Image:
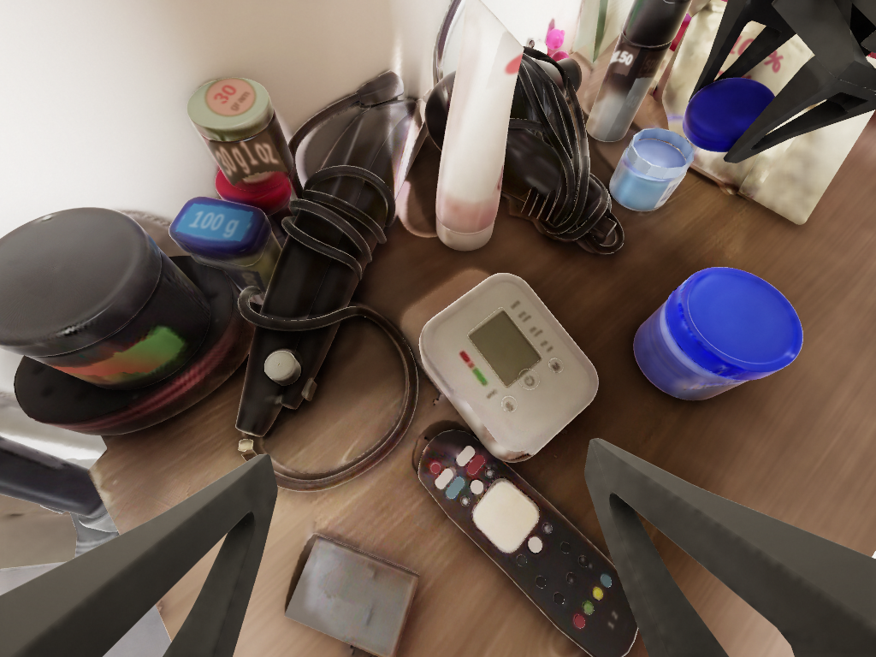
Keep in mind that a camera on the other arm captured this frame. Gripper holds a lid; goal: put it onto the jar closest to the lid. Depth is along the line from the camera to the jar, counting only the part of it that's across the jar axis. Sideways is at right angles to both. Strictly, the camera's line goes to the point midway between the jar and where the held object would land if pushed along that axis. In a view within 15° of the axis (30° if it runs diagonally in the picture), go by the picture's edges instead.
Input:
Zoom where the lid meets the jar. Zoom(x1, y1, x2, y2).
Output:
zoom(600, 10, 860, 270)
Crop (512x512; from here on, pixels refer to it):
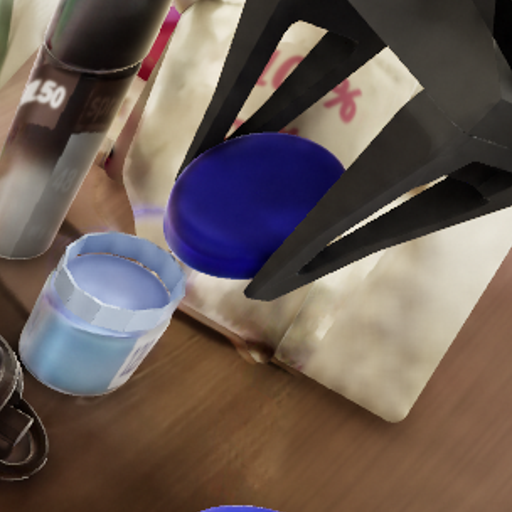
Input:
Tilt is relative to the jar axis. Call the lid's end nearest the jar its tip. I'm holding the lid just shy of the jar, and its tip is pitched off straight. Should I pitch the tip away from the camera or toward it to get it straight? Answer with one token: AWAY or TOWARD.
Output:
TOWARD
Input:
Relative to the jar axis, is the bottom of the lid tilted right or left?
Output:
right
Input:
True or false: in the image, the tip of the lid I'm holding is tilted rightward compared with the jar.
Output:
True
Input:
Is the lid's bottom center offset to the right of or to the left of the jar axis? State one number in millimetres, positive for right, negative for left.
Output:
+30
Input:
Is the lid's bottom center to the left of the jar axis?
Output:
no
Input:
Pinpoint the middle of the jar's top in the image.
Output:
(124, 270)
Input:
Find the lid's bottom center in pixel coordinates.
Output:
(247, 220)
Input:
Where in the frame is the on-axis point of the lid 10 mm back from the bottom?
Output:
(256, 200)
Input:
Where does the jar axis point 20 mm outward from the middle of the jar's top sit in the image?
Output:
(149, 229)
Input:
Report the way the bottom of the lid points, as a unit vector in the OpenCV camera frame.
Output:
[0.33, 0.30, 0.90]
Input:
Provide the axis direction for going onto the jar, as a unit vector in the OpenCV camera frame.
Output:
[-0.01, 0.46, 0.89]
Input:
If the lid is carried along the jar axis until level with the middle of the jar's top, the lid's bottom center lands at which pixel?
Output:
(194, 294)
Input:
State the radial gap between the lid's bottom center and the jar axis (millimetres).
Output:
30
